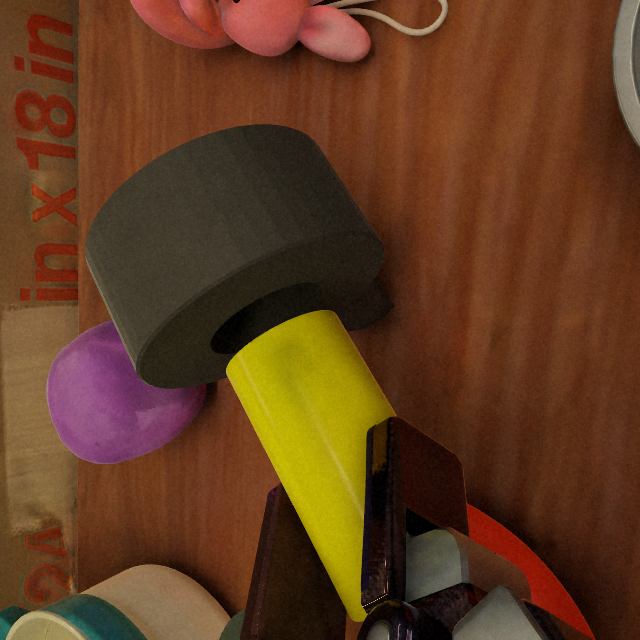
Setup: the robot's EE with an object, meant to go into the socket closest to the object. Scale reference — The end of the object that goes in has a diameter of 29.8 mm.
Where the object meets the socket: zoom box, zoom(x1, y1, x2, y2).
zoom(140, 220, 500, 580)
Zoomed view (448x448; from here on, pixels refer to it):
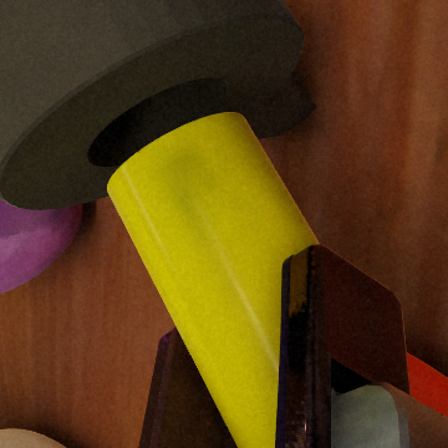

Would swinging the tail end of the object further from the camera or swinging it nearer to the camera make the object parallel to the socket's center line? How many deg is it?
0°

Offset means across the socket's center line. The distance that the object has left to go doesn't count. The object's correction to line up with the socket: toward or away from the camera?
Away

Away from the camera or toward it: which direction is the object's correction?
Away from the camera.

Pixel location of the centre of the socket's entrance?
[160, 124]

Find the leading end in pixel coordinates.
[176, 154]

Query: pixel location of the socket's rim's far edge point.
[171, 144]

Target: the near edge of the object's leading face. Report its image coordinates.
[165, 133]

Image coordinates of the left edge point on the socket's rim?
[90, 162]

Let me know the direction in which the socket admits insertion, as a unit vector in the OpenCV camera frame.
[-0.48, -0.83, 0.29]

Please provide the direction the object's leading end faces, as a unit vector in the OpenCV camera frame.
[-0.48, -0.83, 0.28]

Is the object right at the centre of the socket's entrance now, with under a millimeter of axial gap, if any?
No

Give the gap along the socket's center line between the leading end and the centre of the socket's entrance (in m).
0.0075 m

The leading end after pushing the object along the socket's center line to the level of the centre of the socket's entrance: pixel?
[158, 121]
